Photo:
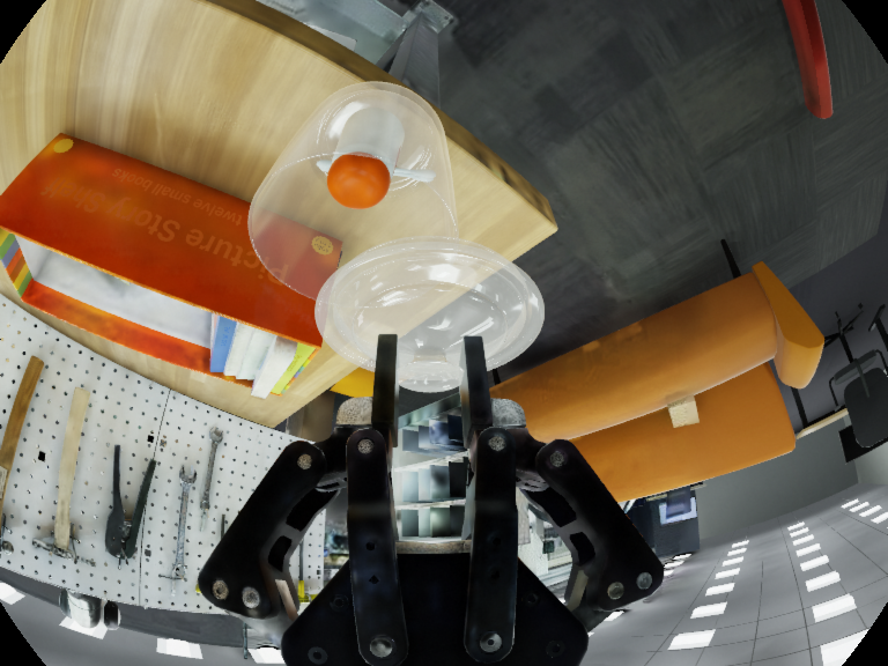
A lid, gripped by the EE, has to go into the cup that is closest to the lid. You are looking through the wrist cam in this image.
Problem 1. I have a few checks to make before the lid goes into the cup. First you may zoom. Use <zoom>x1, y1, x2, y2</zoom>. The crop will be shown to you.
<zoom>270, 0, 750, 480</zoom>
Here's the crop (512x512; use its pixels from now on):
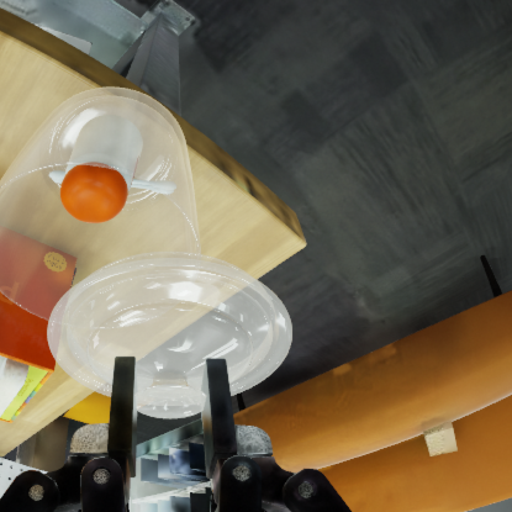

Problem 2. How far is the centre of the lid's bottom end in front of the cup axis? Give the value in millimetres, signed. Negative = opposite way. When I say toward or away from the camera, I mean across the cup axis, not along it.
-16.5

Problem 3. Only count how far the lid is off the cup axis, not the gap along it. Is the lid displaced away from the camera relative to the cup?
Yes

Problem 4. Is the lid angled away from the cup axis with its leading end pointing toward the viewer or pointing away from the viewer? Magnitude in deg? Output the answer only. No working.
1.3° away

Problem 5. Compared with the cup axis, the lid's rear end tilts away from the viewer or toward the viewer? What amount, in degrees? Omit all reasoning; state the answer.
1.3° toward
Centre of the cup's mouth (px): (85, 262)
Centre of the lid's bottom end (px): (169, 329)
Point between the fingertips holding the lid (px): (170, 374)
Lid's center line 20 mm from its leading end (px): (170, 372)
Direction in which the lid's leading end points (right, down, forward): [-0.02, -0.84, 0.55]
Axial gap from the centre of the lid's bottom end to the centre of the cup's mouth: 16.8 mm
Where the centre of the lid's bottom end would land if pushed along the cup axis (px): (170, 297)
